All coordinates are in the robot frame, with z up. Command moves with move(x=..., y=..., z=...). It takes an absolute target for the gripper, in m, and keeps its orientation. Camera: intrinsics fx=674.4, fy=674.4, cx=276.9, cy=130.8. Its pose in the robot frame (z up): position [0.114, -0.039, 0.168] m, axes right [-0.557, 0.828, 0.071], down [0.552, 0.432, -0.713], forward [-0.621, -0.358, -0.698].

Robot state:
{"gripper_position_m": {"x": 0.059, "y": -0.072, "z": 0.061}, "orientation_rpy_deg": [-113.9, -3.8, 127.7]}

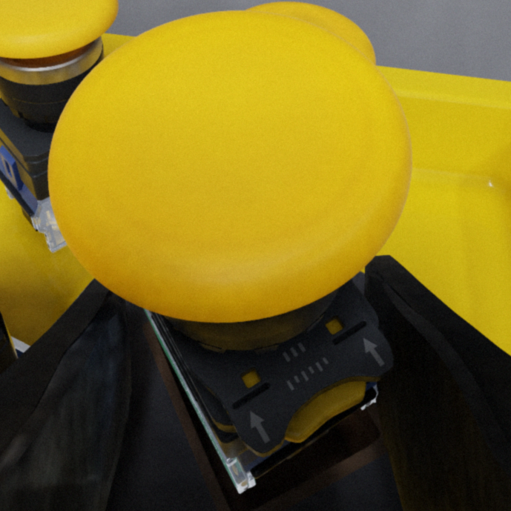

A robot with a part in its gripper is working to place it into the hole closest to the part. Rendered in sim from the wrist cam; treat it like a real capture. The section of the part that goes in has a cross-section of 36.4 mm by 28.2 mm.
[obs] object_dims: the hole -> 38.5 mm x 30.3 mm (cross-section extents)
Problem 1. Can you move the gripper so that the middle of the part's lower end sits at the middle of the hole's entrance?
move(x=0.059, y=-0.072, z=0.056)
